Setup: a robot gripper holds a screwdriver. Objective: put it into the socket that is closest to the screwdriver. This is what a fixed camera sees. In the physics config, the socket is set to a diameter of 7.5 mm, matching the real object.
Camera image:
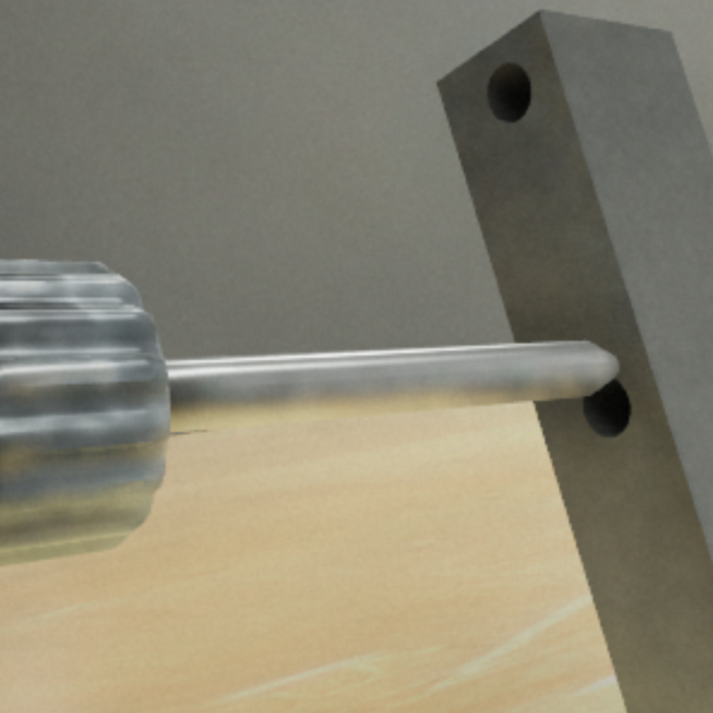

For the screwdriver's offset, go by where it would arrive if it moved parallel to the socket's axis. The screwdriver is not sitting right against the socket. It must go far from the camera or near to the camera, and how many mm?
Far from the camera, by 4.5 mm.
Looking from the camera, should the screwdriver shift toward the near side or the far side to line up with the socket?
Far side
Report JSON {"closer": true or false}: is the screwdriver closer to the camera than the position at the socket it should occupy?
{"closer": true}
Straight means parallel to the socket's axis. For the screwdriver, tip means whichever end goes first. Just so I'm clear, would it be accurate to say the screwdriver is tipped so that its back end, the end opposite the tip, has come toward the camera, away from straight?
No
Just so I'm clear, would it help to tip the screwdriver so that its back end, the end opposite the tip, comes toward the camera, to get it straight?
Yes
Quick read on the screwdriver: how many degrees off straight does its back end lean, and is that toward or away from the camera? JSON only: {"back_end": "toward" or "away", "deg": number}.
{"back_end": "away", "deg": 5.2}
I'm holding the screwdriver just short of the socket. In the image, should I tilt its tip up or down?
Up
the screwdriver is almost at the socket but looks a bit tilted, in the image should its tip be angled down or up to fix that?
its tip should be angled up.
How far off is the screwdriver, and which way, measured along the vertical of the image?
4.6 mm toward the top
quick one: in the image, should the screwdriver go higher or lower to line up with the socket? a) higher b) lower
b
